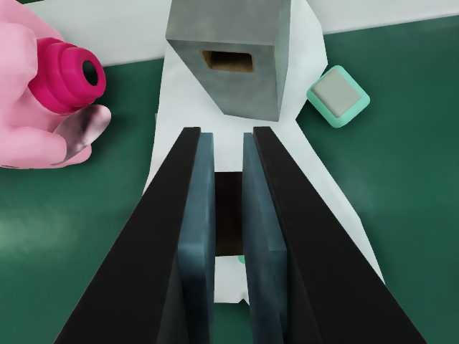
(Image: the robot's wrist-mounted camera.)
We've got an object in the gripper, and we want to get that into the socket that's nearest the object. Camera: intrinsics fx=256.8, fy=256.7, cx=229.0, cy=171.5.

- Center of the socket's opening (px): (228,62)
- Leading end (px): (227,171)
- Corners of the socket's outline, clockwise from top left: (198,50), (251,53), (255,72), (209,69)
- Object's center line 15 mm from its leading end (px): (228,224)
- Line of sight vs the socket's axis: 65°
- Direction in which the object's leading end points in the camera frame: [-0.02, -1.00, 0.01]
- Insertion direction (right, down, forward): [0.17, -0.98, 0.04]
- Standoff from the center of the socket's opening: 30.7 mm
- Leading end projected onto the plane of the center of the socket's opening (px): (246,66)
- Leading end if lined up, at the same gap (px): (209,168)

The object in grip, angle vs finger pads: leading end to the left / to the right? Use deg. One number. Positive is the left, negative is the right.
0

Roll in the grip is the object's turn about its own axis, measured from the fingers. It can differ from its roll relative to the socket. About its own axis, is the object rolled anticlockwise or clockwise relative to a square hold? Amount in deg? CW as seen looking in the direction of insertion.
Clockwise, 5°

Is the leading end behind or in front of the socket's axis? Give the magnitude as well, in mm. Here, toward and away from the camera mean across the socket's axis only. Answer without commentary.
Behind, 0.6 mm

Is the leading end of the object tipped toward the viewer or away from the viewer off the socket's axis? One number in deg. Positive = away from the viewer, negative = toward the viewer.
-1

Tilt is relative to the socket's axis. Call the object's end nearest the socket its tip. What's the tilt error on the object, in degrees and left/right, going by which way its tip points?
11° left

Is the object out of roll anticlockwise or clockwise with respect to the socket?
Clockwise
